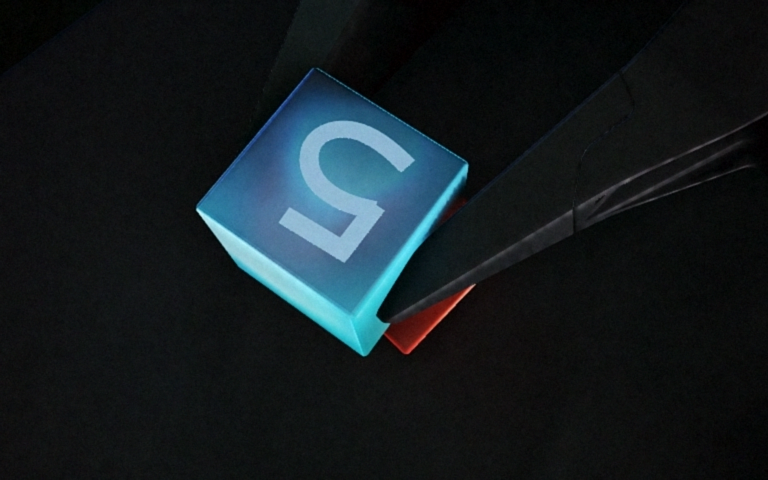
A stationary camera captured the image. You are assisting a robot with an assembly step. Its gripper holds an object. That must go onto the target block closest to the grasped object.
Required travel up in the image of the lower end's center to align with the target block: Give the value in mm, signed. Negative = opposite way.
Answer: 1
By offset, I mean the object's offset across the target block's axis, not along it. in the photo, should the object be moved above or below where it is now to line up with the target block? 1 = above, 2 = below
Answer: 1
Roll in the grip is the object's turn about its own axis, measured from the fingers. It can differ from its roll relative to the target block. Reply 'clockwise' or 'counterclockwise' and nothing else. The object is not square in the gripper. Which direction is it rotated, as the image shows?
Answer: counterclockwise
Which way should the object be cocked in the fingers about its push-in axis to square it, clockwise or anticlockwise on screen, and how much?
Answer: clockwise, 11°
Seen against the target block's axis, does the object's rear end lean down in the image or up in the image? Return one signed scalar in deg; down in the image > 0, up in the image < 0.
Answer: -11
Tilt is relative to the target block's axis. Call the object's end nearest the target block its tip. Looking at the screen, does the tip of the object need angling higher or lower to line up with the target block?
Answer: Higher
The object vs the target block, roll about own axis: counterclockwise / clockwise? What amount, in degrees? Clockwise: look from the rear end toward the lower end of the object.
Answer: counterclockwise, 9°
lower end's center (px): [348, 247]
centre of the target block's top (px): [404, 245]
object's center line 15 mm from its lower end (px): [341, 219]
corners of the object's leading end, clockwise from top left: [333, 146], [460, 229], [365, 358], [236, 265]
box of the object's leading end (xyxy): [236, 146, 460, 358]
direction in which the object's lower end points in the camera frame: [0.04, 0.33, 0.94]
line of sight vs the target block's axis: 8°
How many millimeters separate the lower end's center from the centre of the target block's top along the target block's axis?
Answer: Hard to tell from nearly end-on: probably 0 to 8 mm. A look from the side would help.
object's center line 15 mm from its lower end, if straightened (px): [341, 235]
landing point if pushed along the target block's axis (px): [350, 251]
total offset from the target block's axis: 10 mm
